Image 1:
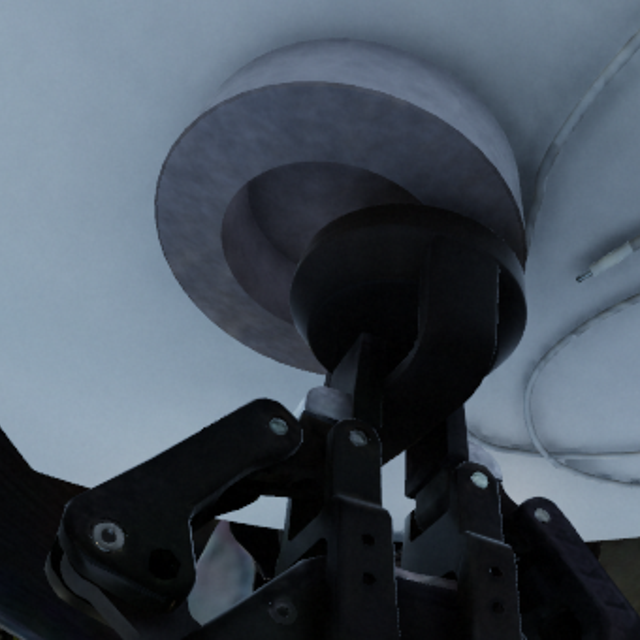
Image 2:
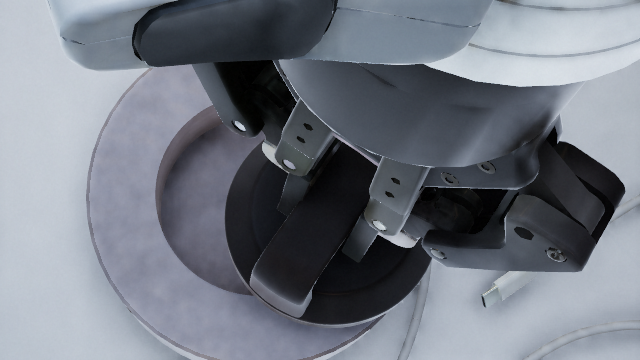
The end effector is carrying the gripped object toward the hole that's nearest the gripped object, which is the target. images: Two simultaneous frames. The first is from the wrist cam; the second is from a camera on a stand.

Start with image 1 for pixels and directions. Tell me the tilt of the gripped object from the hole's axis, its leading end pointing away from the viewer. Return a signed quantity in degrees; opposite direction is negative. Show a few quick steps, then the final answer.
Leading end at (410, 292)
50 mm back along its center line: (394, 413)
If it were straight, that would be at (395, 412)
The difference has a component of 1.7 px away from the viewer
At about 2.03 px/mm, that's 1.7 / 2.03 = 0.8 mm
Its back end leans asin(0.8 / 50) = 1° that way, so its leading end points toward the viewer
=> -1
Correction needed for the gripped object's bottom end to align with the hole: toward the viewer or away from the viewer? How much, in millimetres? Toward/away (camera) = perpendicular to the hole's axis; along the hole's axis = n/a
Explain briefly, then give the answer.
Image 1: leading end at (410, 292), hole at (331, 258)
Image 2: leading end at (330, 224), hole at (261, 192)
Let g be the gap along the axis, d the offset away from image 1's camera, and s the offset to the right in image 1
s ≈ 27.9 mm
In image 1 it looks 4.0 mm out along the axis: 0.67 g + 0.74 d - 0.07 s = 4.0
In image 2 it looks -9.7 mm out along the axis: 0.22 g - 0.96 d - 0.18 s = -9.7
Solving: g = 2.8 mm, d = 5.5 mm
=> 5.5 mm toward
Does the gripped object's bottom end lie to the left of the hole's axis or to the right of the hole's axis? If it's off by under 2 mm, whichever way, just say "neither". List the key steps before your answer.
Leading end at (410, 292), hole at (331, 258)
Gap along the axis ≈ 2.9 mm
Pushed straight in, it lands at (411, 287)
Its miss has a component of 83.1 px to the right
Scale that way ≈ 2.98 px/mm
Offset = 83.1 / 2.98 = 27.9 mm
=> Right
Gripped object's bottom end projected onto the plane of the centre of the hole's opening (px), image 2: (330, 225)
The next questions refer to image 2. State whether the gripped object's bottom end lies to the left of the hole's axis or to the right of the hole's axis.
Right
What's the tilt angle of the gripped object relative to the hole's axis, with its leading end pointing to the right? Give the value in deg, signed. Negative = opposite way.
1
